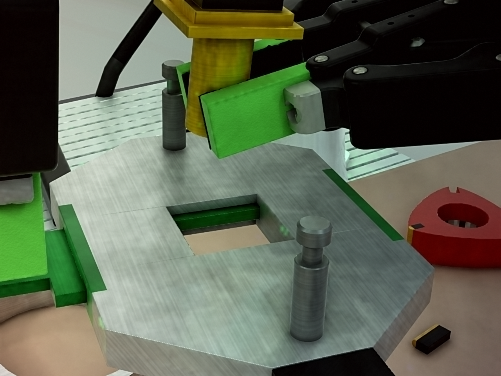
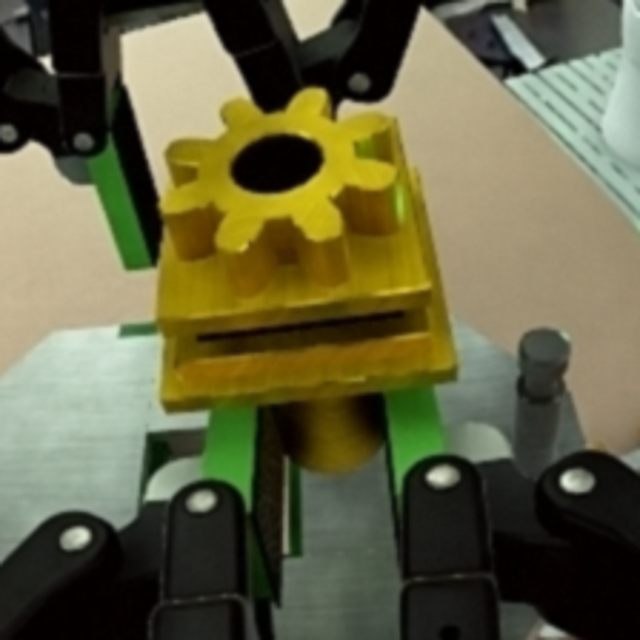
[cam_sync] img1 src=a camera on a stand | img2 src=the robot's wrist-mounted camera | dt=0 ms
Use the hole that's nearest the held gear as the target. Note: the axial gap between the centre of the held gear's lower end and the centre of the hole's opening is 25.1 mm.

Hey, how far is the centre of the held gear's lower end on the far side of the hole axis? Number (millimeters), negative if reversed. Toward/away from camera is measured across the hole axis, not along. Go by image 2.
-10
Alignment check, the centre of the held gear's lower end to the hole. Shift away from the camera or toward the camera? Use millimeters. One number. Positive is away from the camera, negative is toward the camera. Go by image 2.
10
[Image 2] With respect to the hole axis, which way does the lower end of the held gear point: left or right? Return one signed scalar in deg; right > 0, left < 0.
1
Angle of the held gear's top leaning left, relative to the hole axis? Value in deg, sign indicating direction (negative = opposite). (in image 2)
1
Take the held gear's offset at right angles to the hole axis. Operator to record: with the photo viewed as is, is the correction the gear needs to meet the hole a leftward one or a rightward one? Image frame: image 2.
Leftward
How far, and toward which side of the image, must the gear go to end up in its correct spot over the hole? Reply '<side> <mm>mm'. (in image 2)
left 26mm
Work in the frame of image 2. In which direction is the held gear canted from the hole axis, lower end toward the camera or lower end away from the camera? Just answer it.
Away
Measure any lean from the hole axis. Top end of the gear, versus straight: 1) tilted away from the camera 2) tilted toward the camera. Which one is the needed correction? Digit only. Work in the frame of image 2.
1
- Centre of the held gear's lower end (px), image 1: (213,127)
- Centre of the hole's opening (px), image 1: (228,222)
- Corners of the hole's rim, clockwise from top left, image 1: (165,206), (257,193), (294,239), (195,255)
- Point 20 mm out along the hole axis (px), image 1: (229,172)
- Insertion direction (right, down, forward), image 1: [-0.04, 0.89, 0.45]
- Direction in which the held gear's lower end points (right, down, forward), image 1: [-0.12, 0.90, 0.43]
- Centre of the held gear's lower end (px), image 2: (332,425)
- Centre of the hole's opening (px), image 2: (218,490)
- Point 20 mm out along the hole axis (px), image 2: (198,439)
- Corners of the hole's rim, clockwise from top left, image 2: (147,432), (298,419), (301,556), (131,565)
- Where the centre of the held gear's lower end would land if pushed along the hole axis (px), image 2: (344,492)
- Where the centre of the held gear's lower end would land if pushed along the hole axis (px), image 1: (212,187)
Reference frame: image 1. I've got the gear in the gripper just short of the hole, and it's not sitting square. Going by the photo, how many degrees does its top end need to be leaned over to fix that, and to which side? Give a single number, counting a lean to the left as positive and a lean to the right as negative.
5°
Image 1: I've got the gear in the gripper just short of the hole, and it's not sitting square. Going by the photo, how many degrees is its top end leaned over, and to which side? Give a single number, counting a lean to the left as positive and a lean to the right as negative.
-5°
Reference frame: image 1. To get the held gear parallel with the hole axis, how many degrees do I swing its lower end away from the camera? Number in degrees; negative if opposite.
1
